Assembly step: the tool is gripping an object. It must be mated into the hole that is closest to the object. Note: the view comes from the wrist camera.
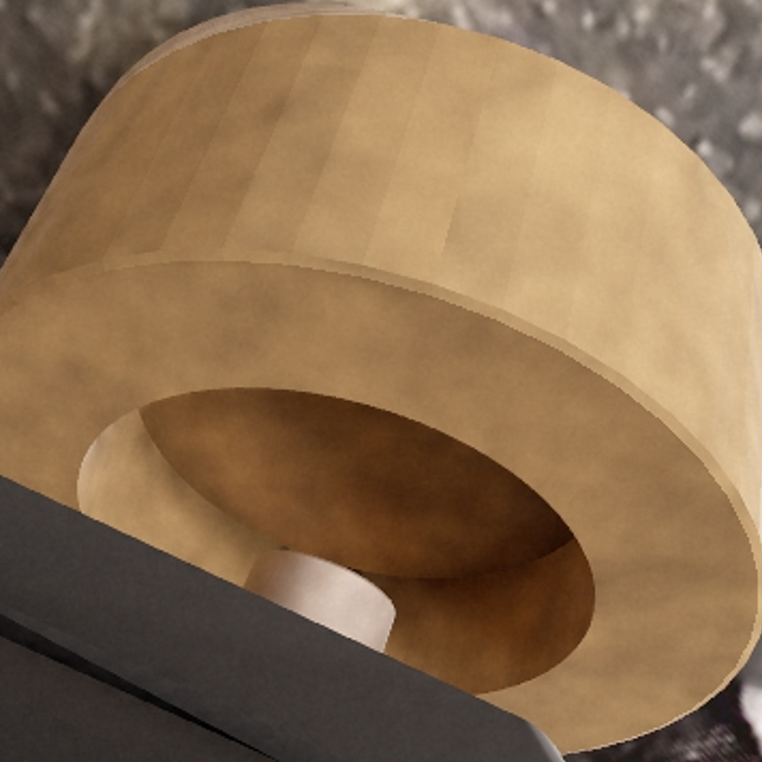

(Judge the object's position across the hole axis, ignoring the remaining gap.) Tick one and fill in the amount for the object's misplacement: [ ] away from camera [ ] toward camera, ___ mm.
Toward camera, 12 mm

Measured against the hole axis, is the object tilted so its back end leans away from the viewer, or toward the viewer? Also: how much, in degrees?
Away, 11 degrees

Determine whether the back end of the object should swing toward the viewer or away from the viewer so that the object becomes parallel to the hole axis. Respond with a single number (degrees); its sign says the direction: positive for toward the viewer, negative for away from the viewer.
11

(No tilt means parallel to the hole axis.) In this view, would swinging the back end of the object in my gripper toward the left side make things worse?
Yes

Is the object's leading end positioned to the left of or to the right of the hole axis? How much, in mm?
0 mm
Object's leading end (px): [325, 586]
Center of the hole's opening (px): [327, 565]
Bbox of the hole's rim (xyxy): [79, 387, 595, 698]
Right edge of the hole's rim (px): [582, 640]
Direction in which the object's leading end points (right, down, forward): [0.36, -0.83, 0.43]
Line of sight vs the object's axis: 70 degrees
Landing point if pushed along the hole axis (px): [344, 521]
